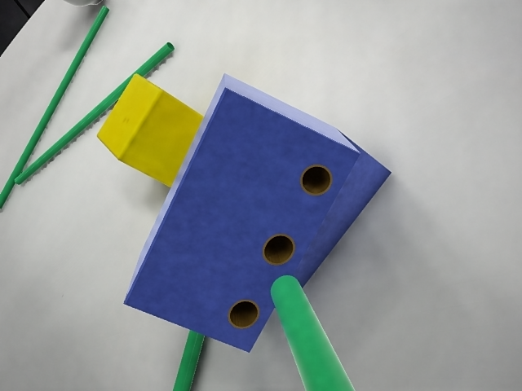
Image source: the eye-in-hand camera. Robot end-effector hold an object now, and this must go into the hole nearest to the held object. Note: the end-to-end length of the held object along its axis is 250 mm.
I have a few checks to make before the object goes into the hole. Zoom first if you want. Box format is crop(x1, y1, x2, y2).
crop(190, 200, 360, 370)
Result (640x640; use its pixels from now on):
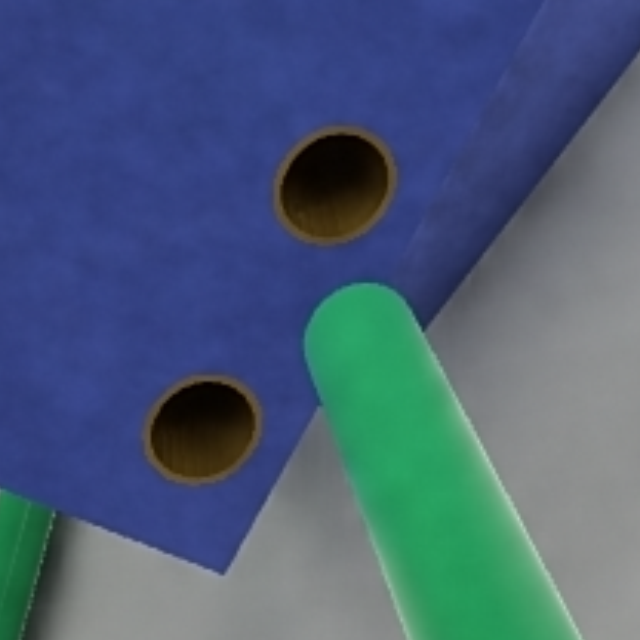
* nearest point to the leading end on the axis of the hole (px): x=380, y=381
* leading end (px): x=359, y=338
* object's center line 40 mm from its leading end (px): x=472, y=618
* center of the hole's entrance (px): x=334, y=186
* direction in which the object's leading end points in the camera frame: [-0.11, -0.21, 0.97]

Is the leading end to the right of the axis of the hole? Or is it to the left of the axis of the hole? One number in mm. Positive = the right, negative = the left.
-0.8

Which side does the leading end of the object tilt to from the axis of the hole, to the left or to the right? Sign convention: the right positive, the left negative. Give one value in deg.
-4

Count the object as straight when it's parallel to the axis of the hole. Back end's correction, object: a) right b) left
b
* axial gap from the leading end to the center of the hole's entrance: 35.2 mm

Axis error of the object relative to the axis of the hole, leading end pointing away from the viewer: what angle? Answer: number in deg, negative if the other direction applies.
5

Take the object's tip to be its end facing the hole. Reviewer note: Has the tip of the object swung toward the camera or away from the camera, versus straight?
The tip has swung 5° away from the camera.

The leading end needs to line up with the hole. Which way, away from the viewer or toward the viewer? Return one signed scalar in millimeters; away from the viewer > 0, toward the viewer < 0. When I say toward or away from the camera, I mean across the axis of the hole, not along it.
3.8

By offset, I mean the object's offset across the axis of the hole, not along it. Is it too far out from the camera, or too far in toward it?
Too far in toward the camera, 3.8 mm.
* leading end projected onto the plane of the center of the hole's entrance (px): x=316, y=149
